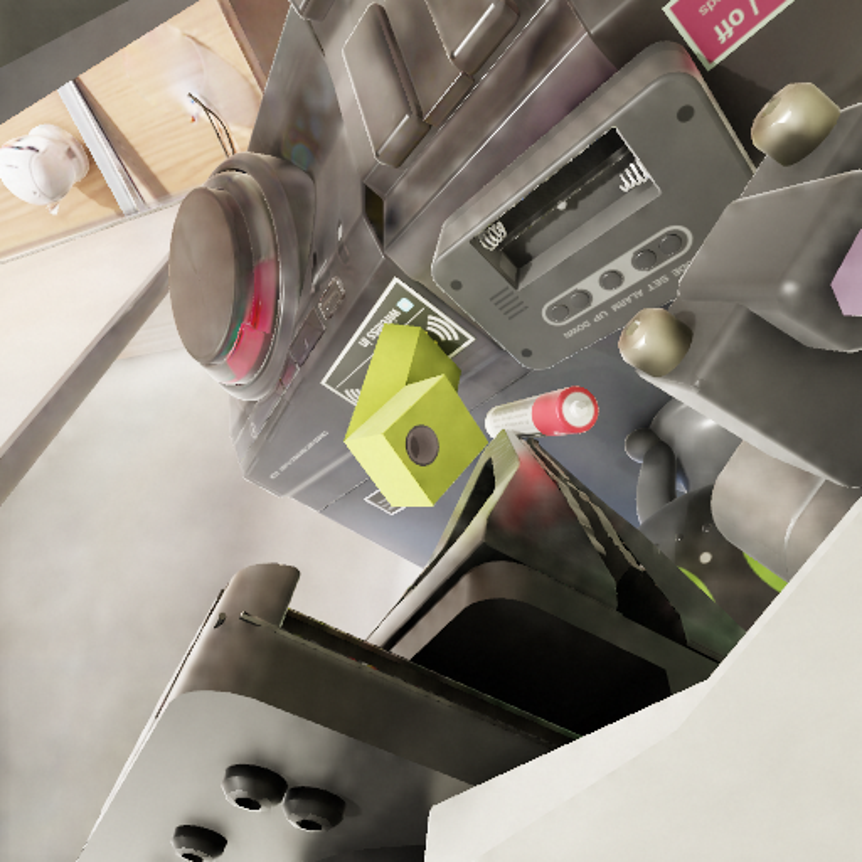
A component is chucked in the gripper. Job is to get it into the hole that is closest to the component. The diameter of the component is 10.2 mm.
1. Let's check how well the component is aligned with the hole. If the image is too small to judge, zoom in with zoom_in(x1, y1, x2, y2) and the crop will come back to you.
zoom_in(350, 290, 700, 640)
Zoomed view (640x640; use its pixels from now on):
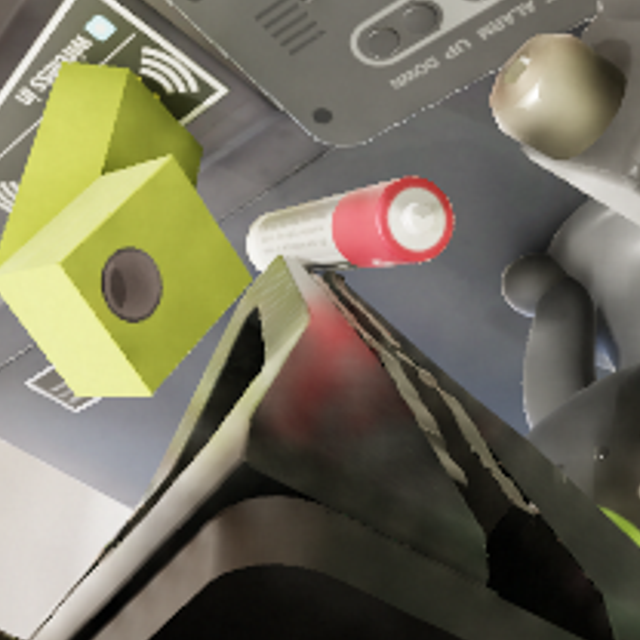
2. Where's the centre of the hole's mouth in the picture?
[132, 284]
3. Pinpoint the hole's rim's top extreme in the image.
[127, 251]
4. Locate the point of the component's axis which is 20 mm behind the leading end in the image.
[331, 234]
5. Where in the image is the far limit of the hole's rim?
[158, 280]
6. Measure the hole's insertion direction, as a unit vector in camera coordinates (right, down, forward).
[-0.60, 0.11, 0.80]
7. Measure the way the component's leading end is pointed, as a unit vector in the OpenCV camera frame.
[-0.26, 0.06, 0.96]
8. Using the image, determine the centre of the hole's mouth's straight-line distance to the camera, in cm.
18.0 cm
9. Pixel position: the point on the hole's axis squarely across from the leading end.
[237, 268]
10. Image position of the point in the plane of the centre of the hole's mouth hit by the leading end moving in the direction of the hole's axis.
[169, 263]
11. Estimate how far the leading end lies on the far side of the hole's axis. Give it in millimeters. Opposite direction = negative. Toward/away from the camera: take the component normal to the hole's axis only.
8.9
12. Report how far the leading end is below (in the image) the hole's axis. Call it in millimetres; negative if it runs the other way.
-2.7
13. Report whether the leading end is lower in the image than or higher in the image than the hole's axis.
higher
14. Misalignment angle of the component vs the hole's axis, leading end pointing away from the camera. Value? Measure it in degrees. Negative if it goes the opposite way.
22
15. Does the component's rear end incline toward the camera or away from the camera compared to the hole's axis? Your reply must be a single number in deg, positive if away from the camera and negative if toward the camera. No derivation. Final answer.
-22
